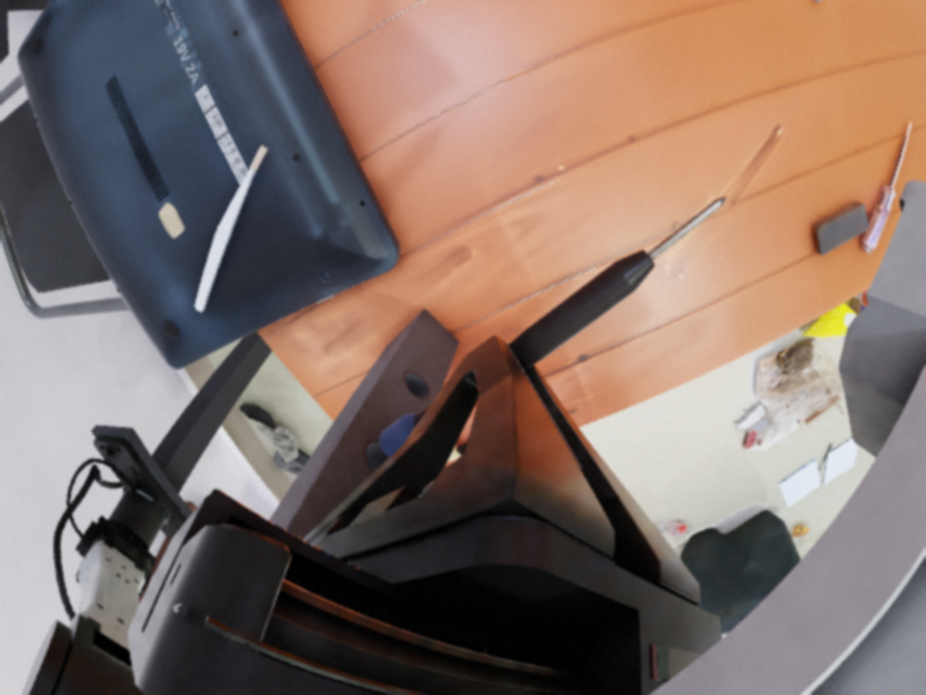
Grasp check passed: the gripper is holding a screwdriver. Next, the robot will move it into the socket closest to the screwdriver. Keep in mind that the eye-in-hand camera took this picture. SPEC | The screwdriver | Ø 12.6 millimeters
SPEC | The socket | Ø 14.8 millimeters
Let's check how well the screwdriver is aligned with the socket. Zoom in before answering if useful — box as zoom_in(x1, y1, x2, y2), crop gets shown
zoom_in(290, 380, 440, 530)
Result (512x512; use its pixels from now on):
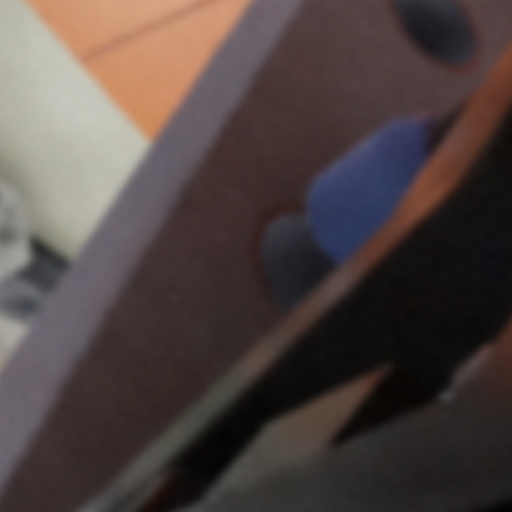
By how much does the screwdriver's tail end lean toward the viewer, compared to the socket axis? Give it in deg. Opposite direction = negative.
3.4
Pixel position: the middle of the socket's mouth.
(317, 273)
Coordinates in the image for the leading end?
(347, 228)
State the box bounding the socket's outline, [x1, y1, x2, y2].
[260, 214, 371, 334]
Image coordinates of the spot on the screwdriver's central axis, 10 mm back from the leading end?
(405, 188)
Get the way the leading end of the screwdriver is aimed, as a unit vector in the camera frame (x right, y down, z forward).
[-0.69, 0.55, 0.47]
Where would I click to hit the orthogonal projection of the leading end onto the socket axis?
(356, 242)
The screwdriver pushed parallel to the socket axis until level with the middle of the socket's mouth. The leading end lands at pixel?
(308, 259)
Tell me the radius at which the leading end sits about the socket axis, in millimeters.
2 mm
